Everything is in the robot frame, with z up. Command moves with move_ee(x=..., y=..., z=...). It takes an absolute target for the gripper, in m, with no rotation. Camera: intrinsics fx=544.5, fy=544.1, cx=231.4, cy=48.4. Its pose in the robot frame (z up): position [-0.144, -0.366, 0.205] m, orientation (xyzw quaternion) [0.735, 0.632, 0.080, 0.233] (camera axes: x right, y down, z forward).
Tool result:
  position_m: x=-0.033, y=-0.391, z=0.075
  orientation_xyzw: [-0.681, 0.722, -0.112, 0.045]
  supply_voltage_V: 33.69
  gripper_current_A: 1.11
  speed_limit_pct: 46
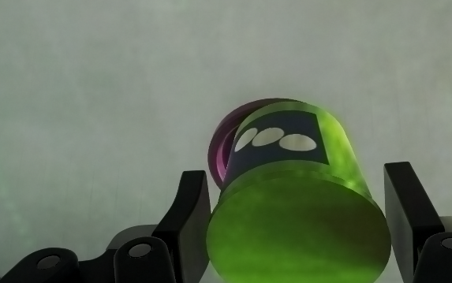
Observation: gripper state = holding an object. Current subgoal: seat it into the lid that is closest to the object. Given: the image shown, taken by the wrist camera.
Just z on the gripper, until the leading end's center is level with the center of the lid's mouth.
move_ee(x=-0.033, y=-0.391, z=0.073)
